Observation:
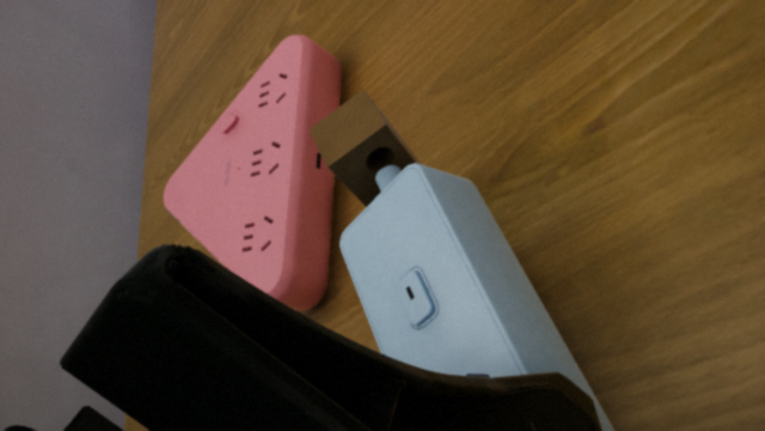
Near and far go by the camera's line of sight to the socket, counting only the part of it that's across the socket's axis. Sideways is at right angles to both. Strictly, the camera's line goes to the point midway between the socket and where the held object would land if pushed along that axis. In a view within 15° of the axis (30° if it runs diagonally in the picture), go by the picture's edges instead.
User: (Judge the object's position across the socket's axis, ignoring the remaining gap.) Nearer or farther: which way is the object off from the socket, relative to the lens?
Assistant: Farther

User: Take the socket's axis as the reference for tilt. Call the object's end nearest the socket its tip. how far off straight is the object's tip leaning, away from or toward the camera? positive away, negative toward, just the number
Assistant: -11°
